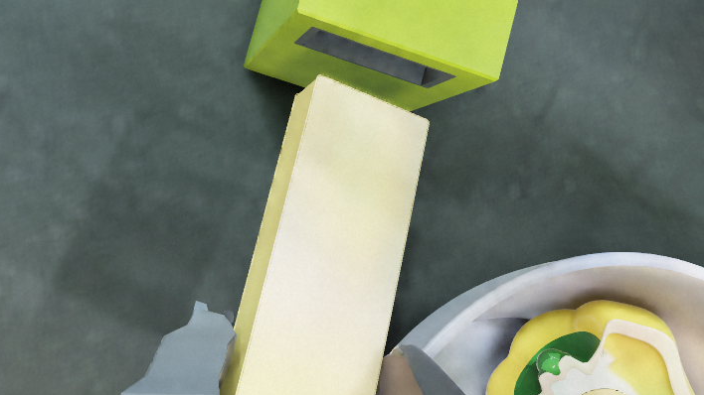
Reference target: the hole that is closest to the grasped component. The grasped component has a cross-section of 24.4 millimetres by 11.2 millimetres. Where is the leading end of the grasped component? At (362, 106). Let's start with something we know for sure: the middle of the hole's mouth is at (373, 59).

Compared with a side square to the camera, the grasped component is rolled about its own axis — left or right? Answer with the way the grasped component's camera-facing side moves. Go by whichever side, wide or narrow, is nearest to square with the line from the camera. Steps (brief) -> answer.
Across its leading end, its midline runs from (306, 83) to (416, 128)
Square to the camera, that would run from (301, 92) to (423, 120)
So it's rolled about 21° right
Answer: Right
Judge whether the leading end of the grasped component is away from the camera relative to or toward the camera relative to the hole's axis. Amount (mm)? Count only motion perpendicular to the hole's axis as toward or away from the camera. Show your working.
Leading end at (362, 106), hole at (373, 59)
Gap along the axis ≈ 10.6 mm
Pushed straight in, it lands at (376, 55)
Its miss has a component of 4.8 px toward the camera
Scale that way ≈ 1.36 px/mm
Offset = 4.8 / 1.36 = 3.5 mm
Answer: Toward, 3.5 mm
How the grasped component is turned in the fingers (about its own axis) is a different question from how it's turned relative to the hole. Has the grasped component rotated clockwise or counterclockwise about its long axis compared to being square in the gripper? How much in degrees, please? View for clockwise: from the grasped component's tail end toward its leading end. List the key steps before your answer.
Across its leading end, its midline runs from (306, 83) to (416, 128)
Square in the fingers, that would run from (303, 86) to (419, 126)
So it's rolled about 7° clockwise
Answer: Clockwise, 7°
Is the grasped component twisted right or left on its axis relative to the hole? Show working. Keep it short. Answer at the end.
Across its leading end, its midline runs from (306, 83) to (416, 128)
Matched to the hole, that would run from (304, 85) to (418, 126)
So it's rolled about 6° right
Answer: Right
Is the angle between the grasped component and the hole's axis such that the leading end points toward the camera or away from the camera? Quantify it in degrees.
Away, 13°
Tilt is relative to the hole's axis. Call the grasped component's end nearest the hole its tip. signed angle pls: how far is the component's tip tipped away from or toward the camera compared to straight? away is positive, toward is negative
+13°
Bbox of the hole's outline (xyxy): [302, 30, 448, 85]
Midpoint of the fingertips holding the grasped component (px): (304, 344)
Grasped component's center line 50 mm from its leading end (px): (304, 359)
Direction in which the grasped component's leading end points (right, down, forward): [0.21, -0.91, 0.35]
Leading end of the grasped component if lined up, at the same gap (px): (360, 109)
